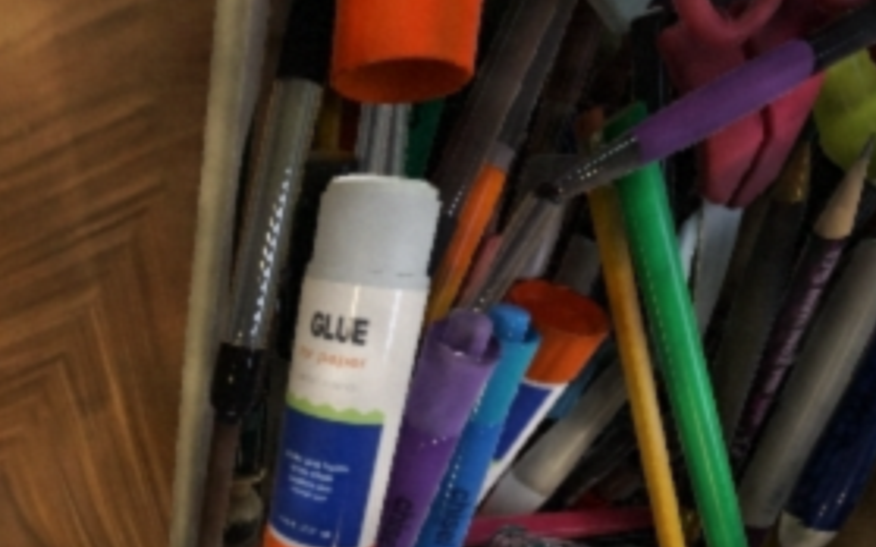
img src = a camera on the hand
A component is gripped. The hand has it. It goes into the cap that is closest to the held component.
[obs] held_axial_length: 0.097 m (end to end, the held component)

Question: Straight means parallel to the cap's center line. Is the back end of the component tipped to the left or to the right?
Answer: left
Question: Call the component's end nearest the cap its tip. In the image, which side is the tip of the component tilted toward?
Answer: Right
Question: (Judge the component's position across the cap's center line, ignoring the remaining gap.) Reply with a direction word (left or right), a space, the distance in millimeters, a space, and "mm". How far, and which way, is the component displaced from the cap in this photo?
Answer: left 1.6 mm
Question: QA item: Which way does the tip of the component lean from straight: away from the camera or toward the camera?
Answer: The tip leans 3.6° toward the camera.
